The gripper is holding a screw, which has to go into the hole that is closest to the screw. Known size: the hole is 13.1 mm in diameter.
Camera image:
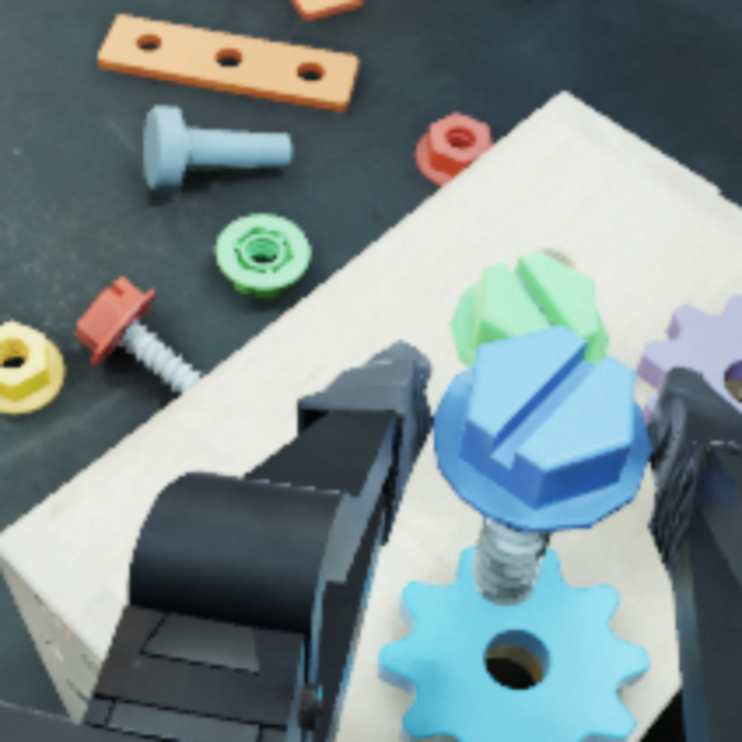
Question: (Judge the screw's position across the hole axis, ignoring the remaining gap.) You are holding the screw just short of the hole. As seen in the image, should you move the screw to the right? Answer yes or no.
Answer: Yes
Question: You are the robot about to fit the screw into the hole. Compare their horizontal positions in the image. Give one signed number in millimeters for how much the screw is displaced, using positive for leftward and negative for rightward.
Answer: +7.9 mm
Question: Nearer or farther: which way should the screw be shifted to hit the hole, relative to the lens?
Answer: Nearer
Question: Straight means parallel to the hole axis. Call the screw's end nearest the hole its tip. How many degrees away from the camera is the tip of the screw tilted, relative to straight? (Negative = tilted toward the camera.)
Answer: -3°
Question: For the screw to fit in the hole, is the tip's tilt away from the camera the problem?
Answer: No
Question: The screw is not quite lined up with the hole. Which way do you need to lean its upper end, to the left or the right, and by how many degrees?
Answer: To the right, 2°
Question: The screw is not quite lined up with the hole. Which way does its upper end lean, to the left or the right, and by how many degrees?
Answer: To the left, 2°
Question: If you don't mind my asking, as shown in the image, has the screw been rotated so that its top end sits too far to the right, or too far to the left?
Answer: Its top end sits 2° too far to the left.
